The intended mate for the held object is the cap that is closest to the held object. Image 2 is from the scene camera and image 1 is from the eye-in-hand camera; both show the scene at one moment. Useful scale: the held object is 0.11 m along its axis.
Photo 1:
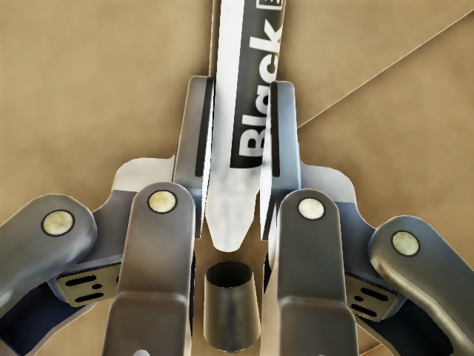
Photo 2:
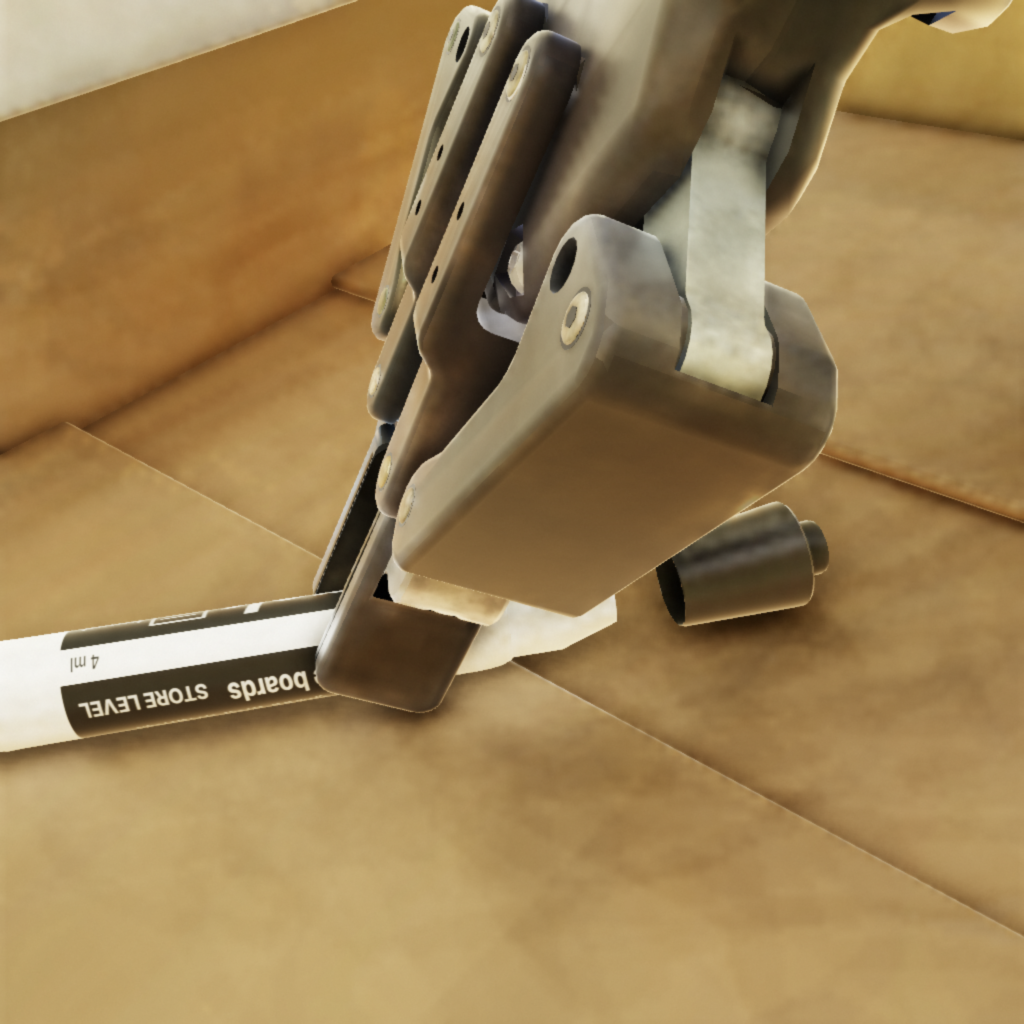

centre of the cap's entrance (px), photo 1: (229, 274)
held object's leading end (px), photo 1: (226, 244)
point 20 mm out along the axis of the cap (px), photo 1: (225, 217)
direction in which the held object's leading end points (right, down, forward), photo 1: [-0.09, 0.92, 0.38]
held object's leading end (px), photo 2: (612, 598)
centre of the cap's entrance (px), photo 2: (671, 584)
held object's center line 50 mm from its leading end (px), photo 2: (325, 644)
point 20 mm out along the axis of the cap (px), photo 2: (562, 612)
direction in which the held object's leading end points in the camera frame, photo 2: [0.99, -0.15, 0.05]
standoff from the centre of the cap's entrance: 10.9 mm
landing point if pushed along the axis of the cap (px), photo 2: (671, 583)
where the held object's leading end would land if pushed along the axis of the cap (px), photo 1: (228, 275)

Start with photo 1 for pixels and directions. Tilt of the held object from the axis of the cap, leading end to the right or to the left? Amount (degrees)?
left, 7.5 deg

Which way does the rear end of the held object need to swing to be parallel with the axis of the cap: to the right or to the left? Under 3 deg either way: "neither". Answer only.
left

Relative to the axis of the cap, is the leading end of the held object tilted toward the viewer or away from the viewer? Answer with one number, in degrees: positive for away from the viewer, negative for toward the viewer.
1.2

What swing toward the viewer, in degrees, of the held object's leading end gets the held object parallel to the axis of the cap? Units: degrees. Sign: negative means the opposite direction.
1.2

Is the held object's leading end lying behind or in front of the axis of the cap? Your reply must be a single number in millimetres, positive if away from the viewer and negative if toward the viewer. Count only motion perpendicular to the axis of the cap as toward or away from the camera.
-0.4

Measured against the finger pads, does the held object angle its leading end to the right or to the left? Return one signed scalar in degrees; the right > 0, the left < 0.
-0.2
